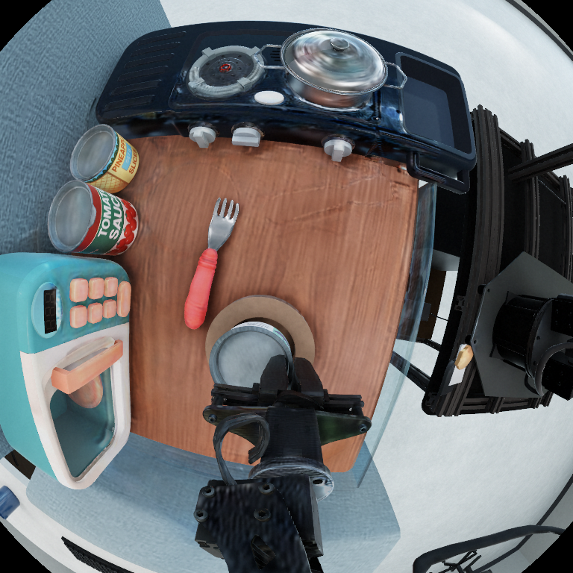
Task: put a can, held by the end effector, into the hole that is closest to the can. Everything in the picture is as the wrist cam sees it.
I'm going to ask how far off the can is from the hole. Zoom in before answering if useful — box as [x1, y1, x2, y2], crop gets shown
[160, 290, 320, 450]
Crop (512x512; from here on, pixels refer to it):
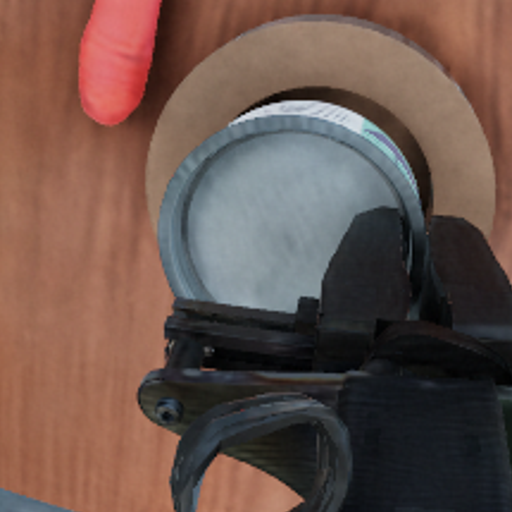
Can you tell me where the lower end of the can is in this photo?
[304, 214]
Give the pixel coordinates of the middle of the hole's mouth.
[317, 199]
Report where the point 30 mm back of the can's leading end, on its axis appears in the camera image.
[290, 247]
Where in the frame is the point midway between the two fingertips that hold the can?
[412, 248]
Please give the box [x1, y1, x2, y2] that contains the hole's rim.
[204, 86, 433, 303]
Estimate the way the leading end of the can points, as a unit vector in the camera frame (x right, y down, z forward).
[-0.01, -0.01, 1.00]
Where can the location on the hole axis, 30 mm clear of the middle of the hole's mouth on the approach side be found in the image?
[309, 234]
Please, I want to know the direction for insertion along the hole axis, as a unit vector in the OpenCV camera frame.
[-0.03, -0.06, 1.00]
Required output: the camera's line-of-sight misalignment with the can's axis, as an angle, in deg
17 deg
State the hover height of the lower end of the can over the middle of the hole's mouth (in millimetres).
14.5 mm
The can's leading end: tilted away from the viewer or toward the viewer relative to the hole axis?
away
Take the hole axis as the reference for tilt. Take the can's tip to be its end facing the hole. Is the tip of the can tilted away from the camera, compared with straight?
Yes
